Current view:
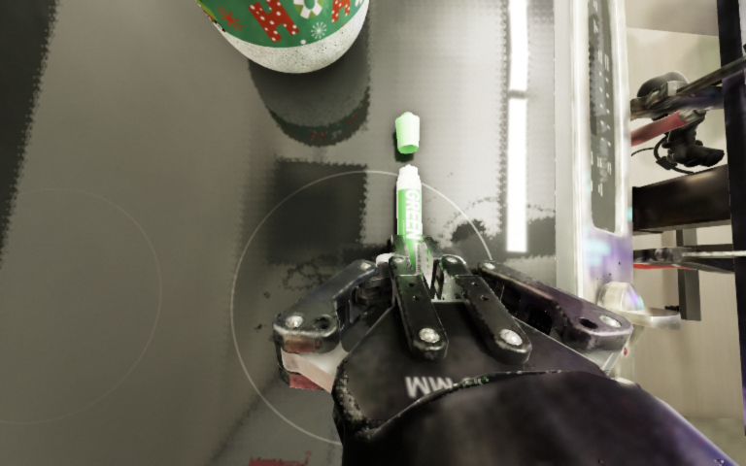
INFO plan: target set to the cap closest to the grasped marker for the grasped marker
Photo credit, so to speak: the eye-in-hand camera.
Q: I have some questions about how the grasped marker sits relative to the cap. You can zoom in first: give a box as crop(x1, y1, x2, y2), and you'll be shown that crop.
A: crop(360, 120, 470, 230)
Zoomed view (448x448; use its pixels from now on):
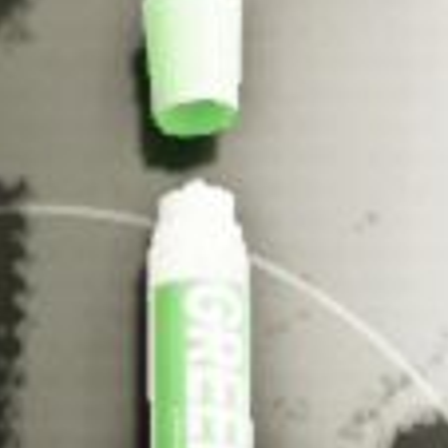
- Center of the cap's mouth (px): (195, 118)
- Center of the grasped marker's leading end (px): (195, 181)
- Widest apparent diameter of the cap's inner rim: 77 px
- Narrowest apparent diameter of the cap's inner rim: 33 px
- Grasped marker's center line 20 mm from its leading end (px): (197, 285)
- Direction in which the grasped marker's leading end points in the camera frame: [0.00, -0.99, 0.11]
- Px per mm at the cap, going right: 5.3
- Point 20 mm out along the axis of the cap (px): (199, 219)
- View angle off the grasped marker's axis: 68°
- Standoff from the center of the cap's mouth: 13 mm
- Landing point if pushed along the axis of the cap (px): (193, 113)
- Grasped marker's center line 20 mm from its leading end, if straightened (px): (199, 286)
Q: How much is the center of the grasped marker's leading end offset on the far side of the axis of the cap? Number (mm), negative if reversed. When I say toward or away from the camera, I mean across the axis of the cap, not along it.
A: -2
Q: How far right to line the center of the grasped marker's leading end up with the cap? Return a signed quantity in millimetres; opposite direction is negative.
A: 0
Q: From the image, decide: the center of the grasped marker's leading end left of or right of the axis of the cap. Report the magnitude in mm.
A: 0 mm
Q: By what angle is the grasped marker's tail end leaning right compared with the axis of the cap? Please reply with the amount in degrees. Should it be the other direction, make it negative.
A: -1
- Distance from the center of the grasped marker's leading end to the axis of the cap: 2 mm
